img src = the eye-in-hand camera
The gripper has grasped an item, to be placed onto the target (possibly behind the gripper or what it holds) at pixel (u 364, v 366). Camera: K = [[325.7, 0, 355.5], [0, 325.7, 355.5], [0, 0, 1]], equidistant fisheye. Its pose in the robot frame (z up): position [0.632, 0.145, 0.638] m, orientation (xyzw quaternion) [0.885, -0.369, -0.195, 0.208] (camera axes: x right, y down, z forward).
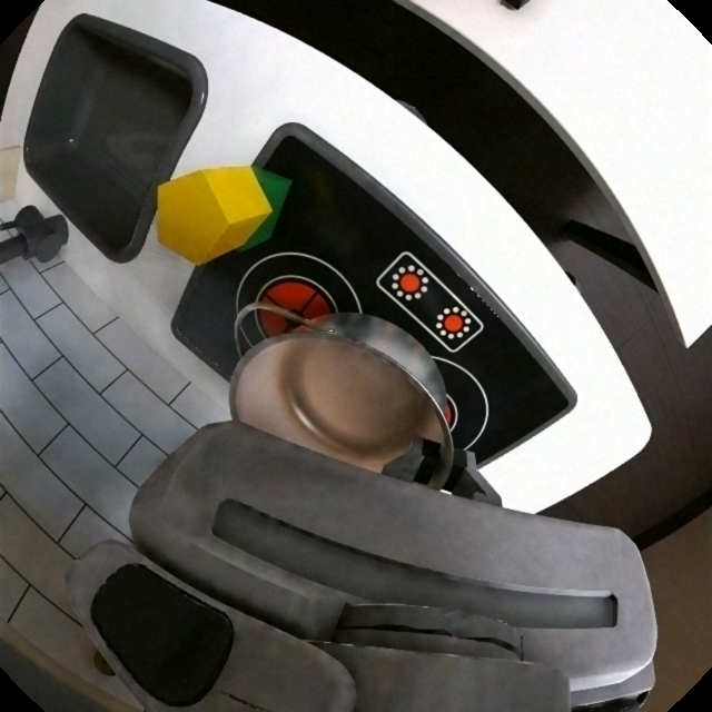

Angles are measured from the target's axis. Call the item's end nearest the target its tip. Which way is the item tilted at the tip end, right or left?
Right
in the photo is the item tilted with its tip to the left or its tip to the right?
right
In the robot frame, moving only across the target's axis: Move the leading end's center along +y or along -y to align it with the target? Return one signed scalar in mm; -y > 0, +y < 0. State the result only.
-2
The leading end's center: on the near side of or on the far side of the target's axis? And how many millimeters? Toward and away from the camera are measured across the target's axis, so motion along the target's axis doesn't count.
1 mm to the far side
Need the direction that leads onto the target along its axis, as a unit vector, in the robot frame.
[0.00, 0.00, -1.00]
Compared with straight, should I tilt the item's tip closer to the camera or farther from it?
Closer to the camera.
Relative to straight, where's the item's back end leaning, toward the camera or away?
It's leaning toward the camera.
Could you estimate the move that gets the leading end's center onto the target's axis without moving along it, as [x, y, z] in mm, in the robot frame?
[-0.3, 1.9, 0.0]
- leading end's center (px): (360,389)
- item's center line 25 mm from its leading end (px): (347,413)
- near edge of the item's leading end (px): (381,324)
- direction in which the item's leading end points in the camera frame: [0.31, -0.45, 0.84]
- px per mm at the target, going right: 1.5
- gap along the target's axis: 24 mm
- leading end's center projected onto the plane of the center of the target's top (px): (367,368)
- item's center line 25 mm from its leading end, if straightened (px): (352,415)
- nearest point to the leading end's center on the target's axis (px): (358,387)
